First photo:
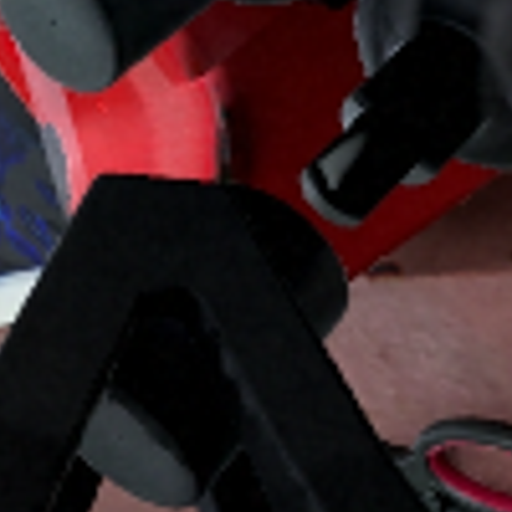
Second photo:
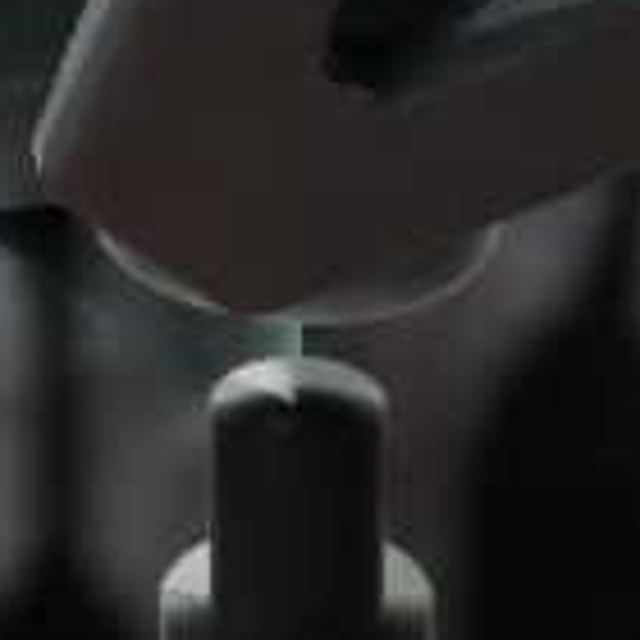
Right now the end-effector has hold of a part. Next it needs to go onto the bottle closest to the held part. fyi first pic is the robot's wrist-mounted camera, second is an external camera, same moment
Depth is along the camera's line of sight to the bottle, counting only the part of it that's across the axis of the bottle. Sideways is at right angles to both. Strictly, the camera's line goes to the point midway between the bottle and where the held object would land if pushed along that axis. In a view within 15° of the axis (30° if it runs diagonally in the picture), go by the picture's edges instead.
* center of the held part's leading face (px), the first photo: [269, 255]
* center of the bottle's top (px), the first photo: [332, 195]
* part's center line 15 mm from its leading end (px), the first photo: [191, 346]
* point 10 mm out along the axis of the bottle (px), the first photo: [281, 247]
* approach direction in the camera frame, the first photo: [0.64, -0.56, 0.53]
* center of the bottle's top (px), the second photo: [297, 405]
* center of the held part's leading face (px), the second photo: [292, 217]
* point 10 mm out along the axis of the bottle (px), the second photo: [297, 240]
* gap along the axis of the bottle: 11.6 mm
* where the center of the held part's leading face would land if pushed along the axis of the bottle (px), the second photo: [292, 409]
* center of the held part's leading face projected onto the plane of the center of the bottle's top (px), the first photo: [330, 195]

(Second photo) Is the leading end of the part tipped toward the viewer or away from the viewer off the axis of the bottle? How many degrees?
toward, 1 degree

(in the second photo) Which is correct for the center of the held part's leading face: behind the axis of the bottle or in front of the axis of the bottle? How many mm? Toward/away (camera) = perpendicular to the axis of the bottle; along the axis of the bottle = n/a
in front, 0.3 mm

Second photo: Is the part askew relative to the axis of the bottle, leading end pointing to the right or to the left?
left

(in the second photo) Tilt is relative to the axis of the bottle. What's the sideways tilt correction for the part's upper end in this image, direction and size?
Left, 3°

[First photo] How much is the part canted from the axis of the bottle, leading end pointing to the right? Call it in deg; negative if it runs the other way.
-3
